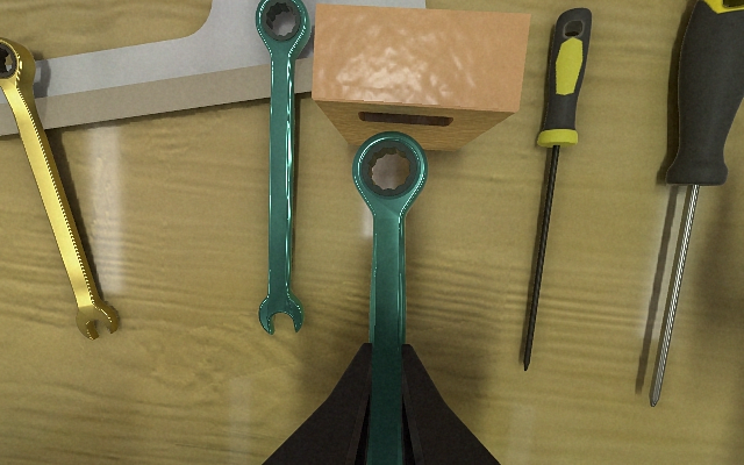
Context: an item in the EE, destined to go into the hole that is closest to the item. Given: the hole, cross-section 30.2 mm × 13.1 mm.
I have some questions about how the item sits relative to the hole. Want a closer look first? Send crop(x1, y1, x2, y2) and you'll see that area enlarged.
crop(250, 70, 590, 410)
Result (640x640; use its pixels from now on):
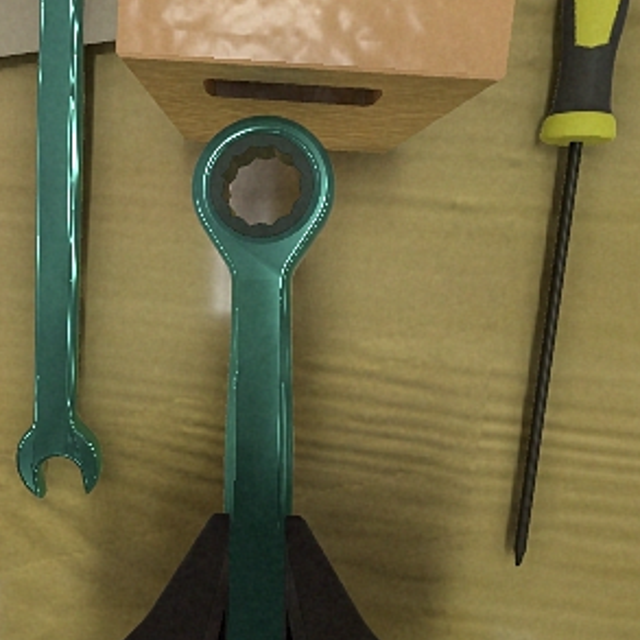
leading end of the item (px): [264, 119]
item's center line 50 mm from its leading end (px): [259, 398]
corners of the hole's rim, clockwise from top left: [200, 78], [387, 89], [371, 106], [207, 96]
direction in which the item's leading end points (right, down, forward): [0.02, -1.00, 0.02]
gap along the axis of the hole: 4.1 mm
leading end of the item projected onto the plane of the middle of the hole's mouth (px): [266, 96]
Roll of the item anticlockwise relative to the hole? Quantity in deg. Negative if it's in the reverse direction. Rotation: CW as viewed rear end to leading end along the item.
7
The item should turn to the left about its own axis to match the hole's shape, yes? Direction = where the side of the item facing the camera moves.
no
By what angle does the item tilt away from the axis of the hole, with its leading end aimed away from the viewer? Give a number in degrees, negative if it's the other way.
8
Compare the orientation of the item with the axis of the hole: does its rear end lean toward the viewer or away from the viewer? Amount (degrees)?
toward, 8°
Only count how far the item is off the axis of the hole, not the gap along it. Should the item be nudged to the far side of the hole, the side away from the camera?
No
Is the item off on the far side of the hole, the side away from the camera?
Yes
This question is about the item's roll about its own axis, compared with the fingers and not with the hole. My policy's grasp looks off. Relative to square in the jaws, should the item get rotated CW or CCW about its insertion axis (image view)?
CW
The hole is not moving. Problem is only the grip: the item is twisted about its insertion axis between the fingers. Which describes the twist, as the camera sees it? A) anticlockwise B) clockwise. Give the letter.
A
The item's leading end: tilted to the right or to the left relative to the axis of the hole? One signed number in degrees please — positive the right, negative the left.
-4
